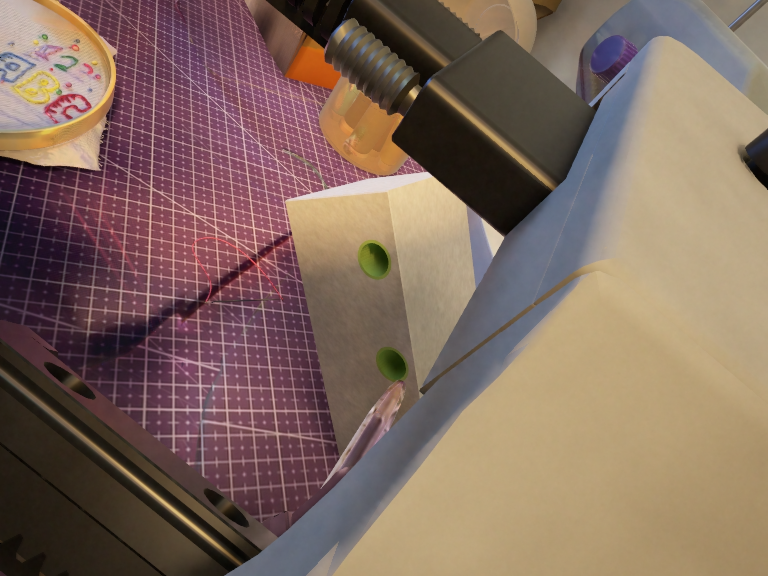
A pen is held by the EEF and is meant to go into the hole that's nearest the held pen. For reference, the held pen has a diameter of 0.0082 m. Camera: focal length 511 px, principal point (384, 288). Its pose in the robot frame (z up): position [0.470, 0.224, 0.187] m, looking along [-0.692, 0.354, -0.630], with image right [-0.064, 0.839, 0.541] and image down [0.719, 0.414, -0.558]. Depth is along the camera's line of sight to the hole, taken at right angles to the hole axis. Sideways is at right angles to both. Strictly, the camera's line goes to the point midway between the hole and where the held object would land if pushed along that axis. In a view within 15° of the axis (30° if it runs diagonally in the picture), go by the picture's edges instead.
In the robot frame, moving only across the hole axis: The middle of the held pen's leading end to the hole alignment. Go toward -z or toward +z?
-z
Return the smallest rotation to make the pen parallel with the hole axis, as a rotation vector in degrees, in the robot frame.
[-4, -5, -15]
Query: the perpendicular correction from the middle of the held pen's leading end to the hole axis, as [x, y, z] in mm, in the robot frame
[-4.1, -5.3, -2.2]
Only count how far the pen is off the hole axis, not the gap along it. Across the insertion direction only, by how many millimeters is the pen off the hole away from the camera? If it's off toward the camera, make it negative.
-2 mm
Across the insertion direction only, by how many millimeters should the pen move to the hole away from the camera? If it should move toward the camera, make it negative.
+2 mm
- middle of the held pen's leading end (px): (402, 381)
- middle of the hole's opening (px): (391, 364)
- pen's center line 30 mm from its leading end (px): (361, 450)
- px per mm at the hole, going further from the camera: 2.1
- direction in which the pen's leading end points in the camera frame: [0.44, -0.56, 0.71]
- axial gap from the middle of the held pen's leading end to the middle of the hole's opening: 3 mm
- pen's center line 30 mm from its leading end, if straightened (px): (347, 427)
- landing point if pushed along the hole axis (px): (407, 377)
